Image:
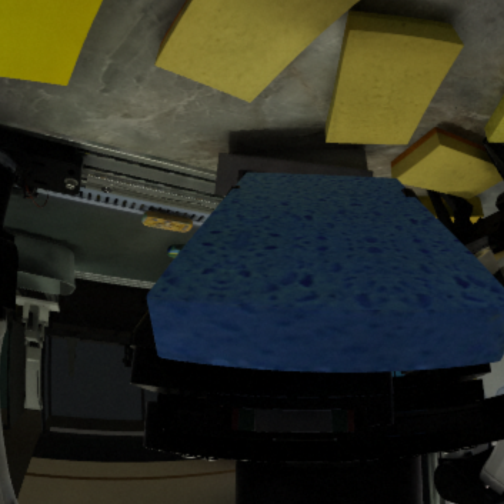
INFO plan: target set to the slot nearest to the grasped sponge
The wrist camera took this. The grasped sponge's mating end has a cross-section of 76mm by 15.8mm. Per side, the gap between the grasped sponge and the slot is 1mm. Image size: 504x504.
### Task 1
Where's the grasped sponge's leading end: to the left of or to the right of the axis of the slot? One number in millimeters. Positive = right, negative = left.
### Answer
27.7
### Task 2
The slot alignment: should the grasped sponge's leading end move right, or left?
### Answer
left
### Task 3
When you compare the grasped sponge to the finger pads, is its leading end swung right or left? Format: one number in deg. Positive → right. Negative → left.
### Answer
1.2
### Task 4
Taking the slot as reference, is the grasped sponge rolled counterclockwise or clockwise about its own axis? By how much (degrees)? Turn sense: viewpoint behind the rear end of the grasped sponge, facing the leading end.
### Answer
4.6° counterclockwise
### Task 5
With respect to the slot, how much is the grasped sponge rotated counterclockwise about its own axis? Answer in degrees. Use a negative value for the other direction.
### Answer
4.6
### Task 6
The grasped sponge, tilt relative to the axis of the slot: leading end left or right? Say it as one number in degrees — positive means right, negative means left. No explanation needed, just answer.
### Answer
-0.9
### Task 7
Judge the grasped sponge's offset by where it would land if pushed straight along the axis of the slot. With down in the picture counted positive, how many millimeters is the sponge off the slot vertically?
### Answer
-2.7 mm
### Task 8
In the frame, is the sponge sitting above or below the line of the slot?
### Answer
Above
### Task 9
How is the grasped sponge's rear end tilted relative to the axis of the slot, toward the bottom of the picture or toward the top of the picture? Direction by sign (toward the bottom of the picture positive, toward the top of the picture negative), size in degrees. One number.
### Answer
10.7
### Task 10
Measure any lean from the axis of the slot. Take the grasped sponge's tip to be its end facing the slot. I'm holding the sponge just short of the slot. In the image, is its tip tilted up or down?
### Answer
Up
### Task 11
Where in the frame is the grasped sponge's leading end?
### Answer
(321, 189)
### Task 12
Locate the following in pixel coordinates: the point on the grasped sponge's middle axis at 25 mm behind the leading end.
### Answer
(323, 203)
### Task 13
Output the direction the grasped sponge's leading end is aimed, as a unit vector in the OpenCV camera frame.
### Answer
[-0.02, -0.29, 0.96]
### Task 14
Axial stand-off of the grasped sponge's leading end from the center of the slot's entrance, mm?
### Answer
Can't tell exactly when looking along the axis: probably 104 to 134 mm. A side view would settle it.
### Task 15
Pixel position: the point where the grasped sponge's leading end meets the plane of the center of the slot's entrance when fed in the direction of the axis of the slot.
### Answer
(320, 182)
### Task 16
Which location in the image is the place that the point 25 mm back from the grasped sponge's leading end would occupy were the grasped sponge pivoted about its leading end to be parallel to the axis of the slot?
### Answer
(322, 192)
